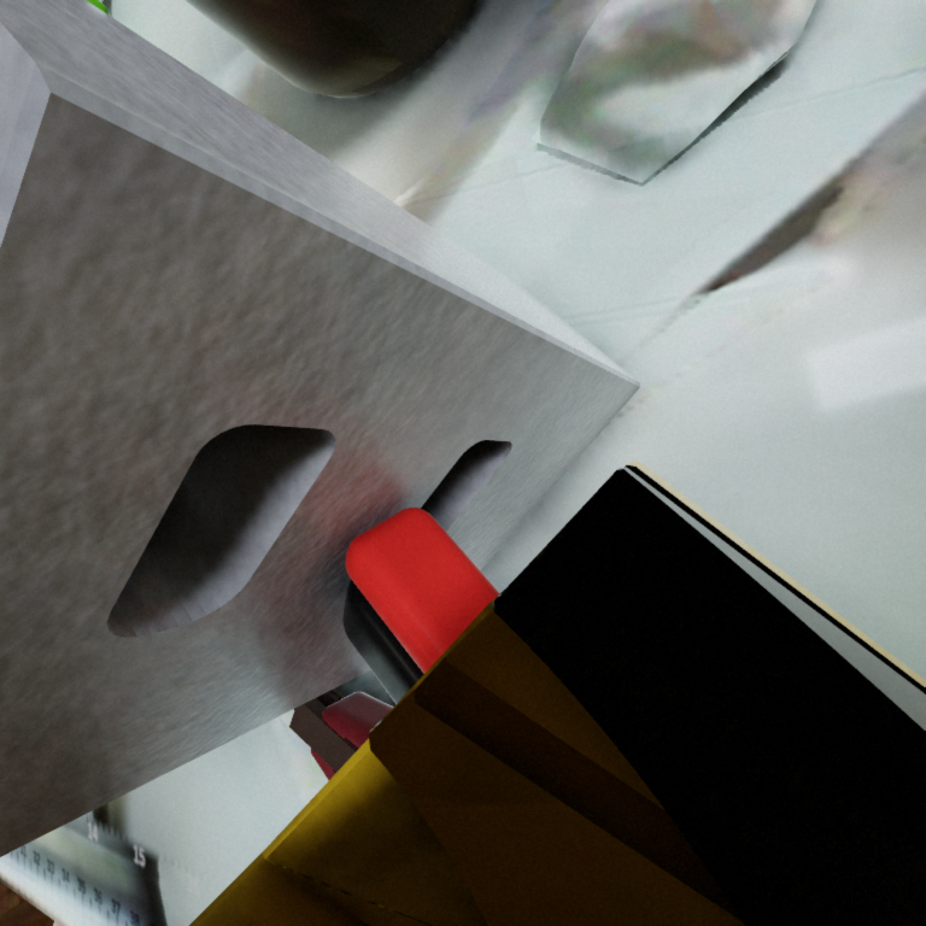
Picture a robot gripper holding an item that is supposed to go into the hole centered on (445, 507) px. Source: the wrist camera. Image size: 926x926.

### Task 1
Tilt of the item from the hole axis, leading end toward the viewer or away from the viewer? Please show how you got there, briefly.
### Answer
If it were straight, the item would be seen about 69° from end-on
It's seen about 71° from end-on
Its rear end leans 71 - 69 = 2° away from the viewer, so its leading end points toward the viewer
Final answer: Toward
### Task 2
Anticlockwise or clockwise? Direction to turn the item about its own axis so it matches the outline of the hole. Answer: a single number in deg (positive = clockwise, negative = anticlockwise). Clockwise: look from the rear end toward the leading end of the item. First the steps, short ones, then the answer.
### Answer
Across its leading end, its midline runs from (333, 583) to (404, 539)
Matched to the hole, that would run from (340, 568) to (396, 553)
So it's rolled about 32° anticlockwise
Final answer: 32
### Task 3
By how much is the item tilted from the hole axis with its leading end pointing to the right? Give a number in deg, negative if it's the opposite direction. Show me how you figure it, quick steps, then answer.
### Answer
Leading end at (370, 560)
10 mm back along its center line: (427, 632)
If it were straight, that would be at (426, 632)
The difference has a component of 0.8 px to the right
At about 9.96 px/mm, that's 0.8 / 9.96 = 0.1 mm
Its rear end leans asin(0.1 / 10) = 1° that way, so its leading end points to the left
Final answer: -1
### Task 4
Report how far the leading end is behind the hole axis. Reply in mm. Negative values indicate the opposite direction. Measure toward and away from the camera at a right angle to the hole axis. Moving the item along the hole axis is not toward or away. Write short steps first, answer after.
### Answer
Leading end at (370, 560), hole at (445, 507)
Gap along the axis ≈ 0.5 mm
Pushed straight in, it lands at (367, 556)
Its miss has a component of 11.9 px toward the viewer
Scale that way ≈ 3.05 px/mm
Offset = 11.9 / 3.05 = 3.9 mm
Final answer: -3.9
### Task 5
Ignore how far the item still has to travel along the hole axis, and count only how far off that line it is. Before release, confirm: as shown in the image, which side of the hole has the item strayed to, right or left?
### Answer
Left
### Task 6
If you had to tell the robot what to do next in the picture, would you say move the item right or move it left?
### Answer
I'd say move it right.
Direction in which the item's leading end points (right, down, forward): [-0.65, -0.68, 0.35]
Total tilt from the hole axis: 2°
